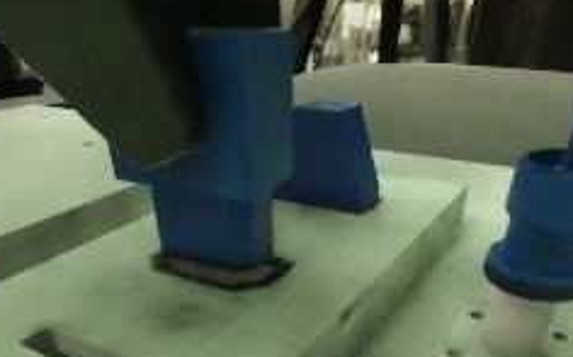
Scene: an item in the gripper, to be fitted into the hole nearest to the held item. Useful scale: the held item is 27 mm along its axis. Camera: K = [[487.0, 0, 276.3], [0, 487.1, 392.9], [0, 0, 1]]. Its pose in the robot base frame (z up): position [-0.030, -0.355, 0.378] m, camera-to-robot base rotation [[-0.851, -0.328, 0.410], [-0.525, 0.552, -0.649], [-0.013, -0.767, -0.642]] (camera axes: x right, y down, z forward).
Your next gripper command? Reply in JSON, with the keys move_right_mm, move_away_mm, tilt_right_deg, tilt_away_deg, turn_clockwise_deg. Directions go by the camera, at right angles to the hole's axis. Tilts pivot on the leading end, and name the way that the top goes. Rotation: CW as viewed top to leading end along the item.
{"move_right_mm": 0.4, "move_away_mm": 4.6, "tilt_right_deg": 0, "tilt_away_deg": 0, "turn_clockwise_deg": 0}

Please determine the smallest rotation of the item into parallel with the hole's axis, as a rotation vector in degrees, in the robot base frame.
[1, 0, 0]

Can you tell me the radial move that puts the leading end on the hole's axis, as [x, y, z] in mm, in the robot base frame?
[2.7, -3.8, 0.0]
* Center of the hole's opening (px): (216, 263)
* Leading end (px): (212, 253)
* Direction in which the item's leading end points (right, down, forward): [0.02, 0.76, 0.65]
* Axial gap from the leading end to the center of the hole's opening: 3.8 mm
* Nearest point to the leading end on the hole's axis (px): (214, 241)
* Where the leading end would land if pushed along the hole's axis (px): (215, 276)
